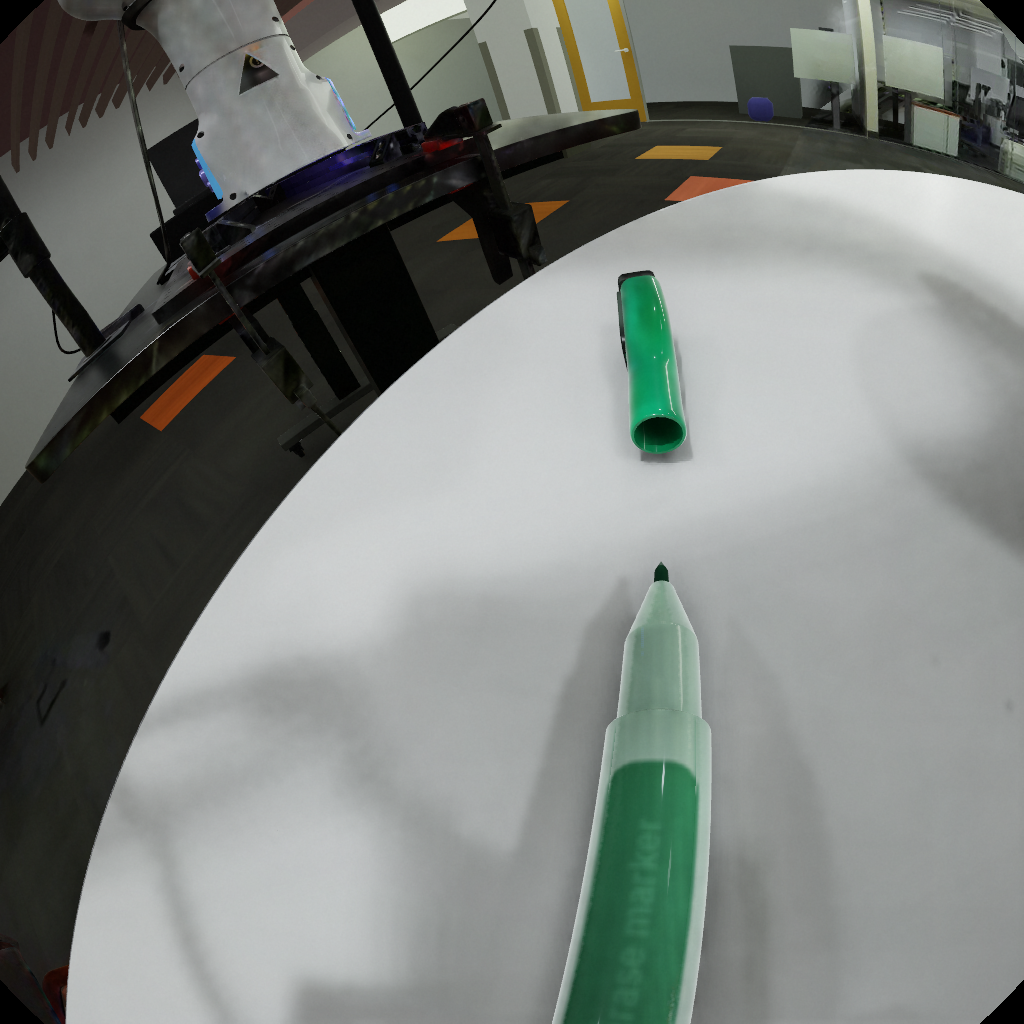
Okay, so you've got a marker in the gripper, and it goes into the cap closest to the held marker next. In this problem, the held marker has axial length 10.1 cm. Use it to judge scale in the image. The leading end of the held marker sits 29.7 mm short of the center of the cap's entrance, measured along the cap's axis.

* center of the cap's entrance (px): (658, 435)
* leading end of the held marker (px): (661, 561)
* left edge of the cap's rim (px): (633, 437)
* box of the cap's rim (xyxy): [634, 416, 682, 451]
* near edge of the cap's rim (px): (656, 417)
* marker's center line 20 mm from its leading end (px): (660, 691)
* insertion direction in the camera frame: [0.13, -0.82, 0.56]
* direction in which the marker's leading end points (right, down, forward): [0.22, -0.60, 0.77]
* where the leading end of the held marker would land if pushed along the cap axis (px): (649, 406)
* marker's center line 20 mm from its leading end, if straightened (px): (662, 712)

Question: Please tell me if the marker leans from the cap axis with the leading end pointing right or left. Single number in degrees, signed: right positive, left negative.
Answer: +1

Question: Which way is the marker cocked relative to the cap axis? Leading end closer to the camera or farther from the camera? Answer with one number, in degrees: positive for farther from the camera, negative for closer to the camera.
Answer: +18

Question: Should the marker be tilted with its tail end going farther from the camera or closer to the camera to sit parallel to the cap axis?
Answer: farther

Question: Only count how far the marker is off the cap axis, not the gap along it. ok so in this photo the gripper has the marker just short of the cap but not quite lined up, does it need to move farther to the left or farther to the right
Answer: farther to the right

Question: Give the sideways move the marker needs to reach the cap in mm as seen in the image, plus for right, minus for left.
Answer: +1.0 mm

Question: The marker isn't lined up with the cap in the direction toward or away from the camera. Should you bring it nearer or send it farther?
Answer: Farther
